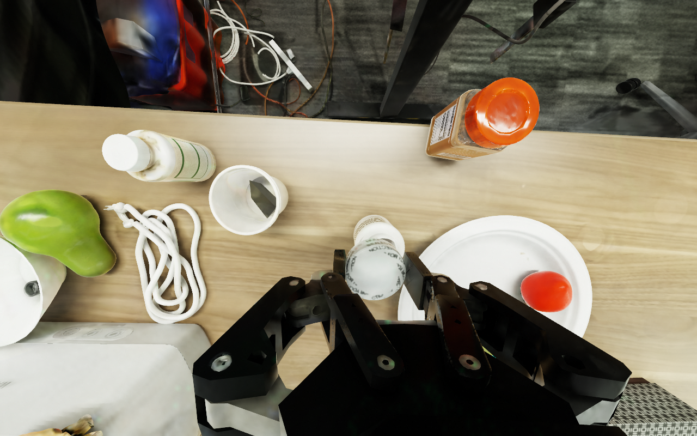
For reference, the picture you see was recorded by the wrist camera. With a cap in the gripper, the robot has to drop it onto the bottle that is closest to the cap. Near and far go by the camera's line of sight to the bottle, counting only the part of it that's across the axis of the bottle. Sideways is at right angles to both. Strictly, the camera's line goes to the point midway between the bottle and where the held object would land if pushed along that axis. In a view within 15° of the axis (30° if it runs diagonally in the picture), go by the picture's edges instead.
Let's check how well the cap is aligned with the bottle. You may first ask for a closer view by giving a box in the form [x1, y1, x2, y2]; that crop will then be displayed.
[320, 220, 420, 320]
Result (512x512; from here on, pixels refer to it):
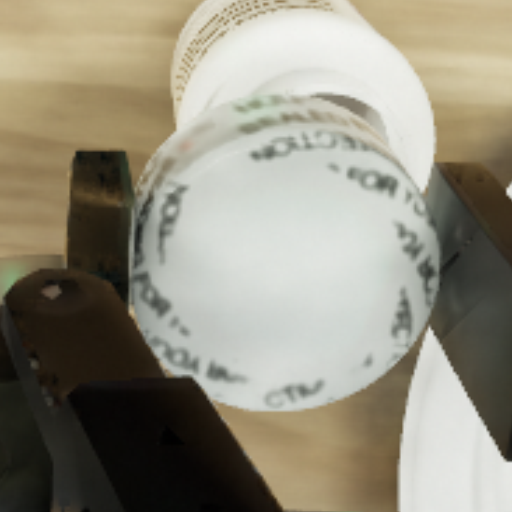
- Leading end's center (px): (268, 221)
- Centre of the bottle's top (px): (322, 178)
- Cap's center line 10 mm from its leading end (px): (281, 255)
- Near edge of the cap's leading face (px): (221, 98)
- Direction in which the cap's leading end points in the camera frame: [-0.07, -0.27, 0.96]
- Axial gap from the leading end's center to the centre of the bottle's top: 31 mm
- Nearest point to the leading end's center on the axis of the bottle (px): (352, 244)
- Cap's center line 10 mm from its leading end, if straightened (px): (276, 246)
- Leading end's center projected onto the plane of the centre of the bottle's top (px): (250, 158)
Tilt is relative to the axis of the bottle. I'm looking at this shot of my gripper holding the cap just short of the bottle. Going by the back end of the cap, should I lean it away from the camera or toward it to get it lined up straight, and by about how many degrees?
Toward the camera, 8°
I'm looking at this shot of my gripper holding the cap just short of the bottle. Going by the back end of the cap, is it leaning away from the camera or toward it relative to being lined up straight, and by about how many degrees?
Away from the camera, 8°
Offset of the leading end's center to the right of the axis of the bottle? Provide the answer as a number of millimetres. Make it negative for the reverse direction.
-10
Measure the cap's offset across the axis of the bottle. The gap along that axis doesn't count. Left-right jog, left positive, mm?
-10 mm
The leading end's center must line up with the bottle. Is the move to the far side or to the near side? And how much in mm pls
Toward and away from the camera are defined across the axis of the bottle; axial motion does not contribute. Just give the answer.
Far side, 7 mm
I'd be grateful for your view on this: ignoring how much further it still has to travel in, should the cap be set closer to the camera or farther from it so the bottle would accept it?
farther
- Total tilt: 8°
